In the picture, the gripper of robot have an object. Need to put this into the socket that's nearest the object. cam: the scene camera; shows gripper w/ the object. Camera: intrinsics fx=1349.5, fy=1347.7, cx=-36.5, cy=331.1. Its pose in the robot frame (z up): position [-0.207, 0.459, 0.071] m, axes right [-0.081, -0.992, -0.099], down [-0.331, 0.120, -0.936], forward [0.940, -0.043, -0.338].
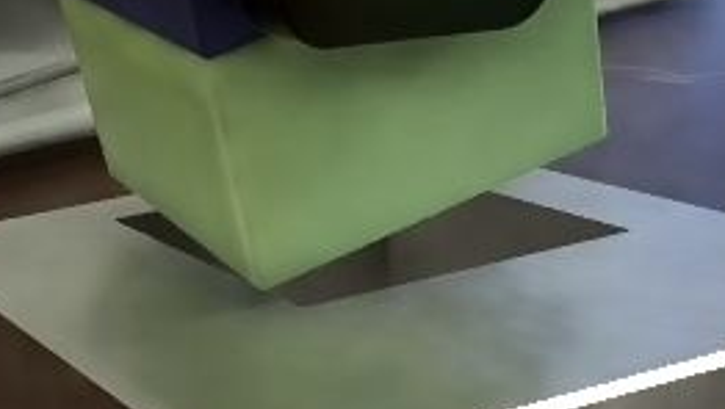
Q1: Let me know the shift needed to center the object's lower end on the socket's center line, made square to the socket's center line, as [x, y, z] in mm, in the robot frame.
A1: [0.4, -1.8, 0.0]
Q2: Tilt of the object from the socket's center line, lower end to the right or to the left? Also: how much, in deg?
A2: Right, 9°
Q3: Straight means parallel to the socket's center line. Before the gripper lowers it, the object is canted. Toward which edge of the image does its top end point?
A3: Left
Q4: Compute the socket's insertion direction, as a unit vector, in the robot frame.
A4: [0.00, 0.00, -1.00]
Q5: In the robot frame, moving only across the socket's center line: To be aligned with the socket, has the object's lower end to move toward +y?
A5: No
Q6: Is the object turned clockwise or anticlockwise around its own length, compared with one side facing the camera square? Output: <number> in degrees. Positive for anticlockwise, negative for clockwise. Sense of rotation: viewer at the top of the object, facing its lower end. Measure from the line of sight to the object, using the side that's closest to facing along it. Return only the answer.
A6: 26
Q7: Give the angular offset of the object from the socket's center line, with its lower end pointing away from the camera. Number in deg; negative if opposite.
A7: 12
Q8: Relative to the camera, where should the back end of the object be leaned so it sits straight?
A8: Away from the camera
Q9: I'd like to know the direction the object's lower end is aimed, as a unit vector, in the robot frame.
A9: [0.15, -0.22, -0.96]
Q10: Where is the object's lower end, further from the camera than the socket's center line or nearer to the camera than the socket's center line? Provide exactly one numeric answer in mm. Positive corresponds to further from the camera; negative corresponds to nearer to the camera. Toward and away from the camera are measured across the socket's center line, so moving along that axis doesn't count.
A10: -1.0
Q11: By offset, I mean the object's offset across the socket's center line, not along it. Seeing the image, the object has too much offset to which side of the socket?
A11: The left
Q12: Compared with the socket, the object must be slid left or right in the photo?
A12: Right
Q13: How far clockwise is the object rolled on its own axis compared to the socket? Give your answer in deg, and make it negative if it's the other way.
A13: 5
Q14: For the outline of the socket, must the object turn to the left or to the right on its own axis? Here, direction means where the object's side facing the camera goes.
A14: Right
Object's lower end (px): [334, 158]
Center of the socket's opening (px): [352, 224]
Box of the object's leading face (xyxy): [108, 54, 610, 294]
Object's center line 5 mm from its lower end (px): [324, 108]
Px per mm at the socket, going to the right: 11.4
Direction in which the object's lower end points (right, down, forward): [0.31, 0.83, 0.47]
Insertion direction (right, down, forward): [0.10, 0.94, 0.34]
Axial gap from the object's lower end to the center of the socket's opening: 6.4 mm
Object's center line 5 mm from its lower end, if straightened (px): [334, 103]
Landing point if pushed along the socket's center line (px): [334, 227]
